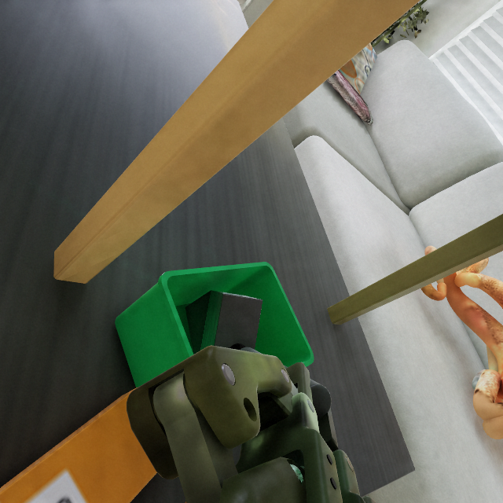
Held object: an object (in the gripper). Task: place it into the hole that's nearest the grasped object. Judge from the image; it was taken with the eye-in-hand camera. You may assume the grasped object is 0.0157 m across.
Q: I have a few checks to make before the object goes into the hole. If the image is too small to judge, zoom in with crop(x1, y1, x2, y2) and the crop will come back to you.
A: crop(200, 280, 300, 380)
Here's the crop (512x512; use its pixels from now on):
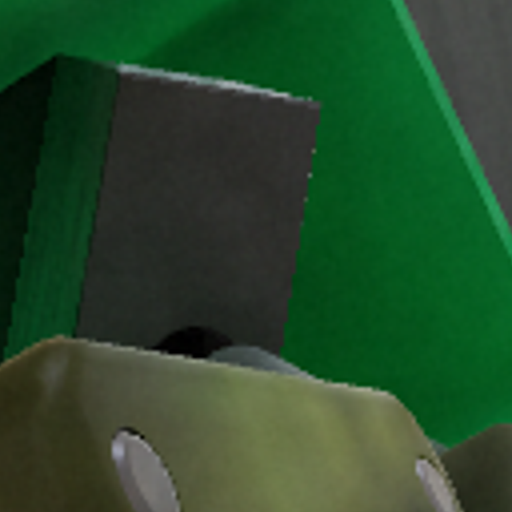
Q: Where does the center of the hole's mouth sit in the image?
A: x=194, y=383
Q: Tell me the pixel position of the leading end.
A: x=234, y=400
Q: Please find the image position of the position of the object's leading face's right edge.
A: x=287, y=396
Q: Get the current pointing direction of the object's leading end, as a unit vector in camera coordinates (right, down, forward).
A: [-0.32, 0.08, 0.94]
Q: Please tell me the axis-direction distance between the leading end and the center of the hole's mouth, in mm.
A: 27 mm
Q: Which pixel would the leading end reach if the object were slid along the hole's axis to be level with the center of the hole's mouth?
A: x=185, y=361
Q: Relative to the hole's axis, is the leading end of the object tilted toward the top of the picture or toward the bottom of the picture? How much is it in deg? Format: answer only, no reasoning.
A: Down, 2 deg
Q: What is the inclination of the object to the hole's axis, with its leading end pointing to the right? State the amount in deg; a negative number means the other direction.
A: -1
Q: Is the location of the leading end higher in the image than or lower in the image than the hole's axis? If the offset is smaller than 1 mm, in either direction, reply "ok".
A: Higher
